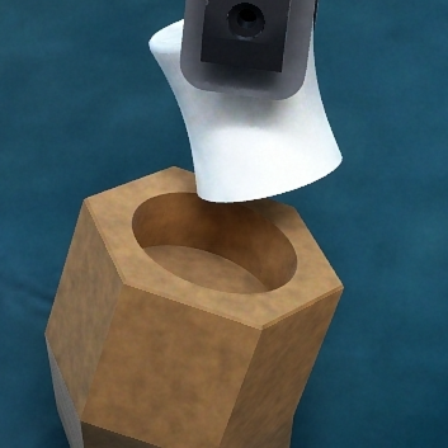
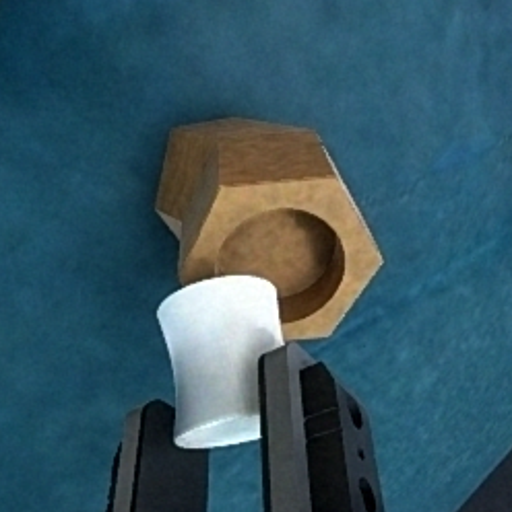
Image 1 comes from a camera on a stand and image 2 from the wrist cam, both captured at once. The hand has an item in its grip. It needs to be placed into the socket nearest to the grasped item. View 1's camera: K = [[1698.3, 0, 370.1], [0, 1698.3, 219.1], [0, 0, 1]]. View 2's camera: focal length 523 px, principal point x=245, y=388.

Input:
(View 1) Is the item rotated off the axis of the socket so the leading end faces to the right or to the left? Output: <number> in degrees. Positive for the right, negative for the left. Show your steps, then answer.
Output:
Leading end at x=269, y=174
10 mm back along its center line: x=256, y=125
If it were straight, that would be at x=285, y=130
The difference has a component of 28.4 px to the left
At about 5.32 px/mm, that's 28.4 / 5.32 = 5.3 mm
Its rear end leans asin(5.3 / 10) = 32° that way, so its leading end points to the right
=> 32

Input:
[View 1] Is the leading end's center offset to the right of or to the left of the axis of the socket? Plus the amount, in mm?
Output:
right, 5.4 mm

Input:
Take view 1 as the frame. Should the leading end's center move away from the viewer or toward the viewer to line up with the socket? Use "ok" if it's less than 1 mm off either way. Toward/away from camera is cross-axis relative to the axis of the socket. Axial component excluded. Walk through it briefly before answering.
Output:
View 1: leading end at x=269, y=174, socket at x=215, y=241
View 2: leading end at x=217, y=305, socket at x=280, y=271
Let g be the gap along the axis, d the offset away from view 1's camera, and s the offset to the right in view 1
s ≈ 5.4 mm
In view 1 it looks 15.4 mm out along the axis: 0.85 g + 0.53 d - 0.01 s = 15.4
In view 2 it looks -16.1 mm across the axis (right is positive): -0.93 d - 0.36 s = -16.1
Solving: g = 8.7 mm, d = 15.2 mm
=> toward

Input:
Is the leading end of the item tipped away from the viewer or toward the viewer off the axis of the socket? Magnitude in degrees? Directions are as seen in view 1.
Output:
toward, 10°
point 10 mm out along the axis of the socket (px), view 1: x=230, y=197
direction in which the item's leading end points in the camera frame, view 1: [0.22, 0.92, 0.31]
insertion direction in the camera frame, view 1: [-0.32, 0.81, 0.49]
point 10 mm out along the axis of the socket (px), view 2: x=284, y=293
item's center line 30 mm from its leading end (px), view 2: x=244, y=428
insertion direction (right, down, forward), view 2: [-0.05, -0.68, 0.74]
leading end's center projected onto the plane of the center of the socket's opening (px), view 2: x=217, y=286
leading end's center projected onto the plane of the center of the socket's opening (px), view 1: x=256, y=211

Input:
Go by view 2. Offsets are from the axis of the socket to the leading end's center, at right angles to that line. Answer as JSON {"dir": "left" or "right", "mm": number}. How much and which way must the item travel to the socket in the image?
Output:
{"dir": "right", "mm": 15.9}

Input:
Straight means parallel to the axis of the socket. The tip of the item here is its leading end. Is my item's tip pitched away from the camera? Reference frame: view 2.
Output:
No.
